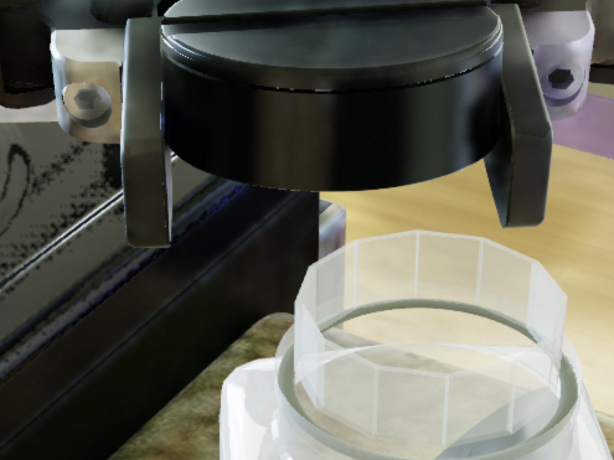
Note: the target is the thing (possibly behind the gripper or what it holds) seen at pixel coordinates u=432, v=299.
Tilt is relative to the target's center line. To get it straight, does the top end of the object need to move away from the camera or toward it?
Toward
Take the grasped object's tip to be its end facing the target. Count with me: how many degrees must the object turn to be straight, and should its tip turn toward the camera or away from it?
7 degrees, away from the camera.
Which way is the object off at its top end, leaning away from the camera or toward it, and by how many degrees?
Away from the camera, 7°
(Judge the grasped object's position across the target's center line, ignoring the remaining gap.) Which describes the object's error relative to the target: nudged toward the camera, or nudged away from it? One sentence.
It's nudged toward the camera.
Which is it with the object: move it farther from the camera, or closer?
Move it farther from the camera, 8 mm.
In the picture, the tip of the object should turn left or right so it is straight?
left
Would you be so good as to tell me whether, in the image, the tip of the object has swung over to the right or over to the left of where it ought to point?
It has swung 2° over to the right.
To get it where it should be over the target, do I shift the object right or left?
right
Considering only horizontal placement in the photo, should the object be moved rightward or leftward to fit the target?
It should be moved rightward.
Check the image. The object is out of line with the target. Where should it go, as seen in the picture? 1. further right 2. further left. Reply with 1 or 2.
1
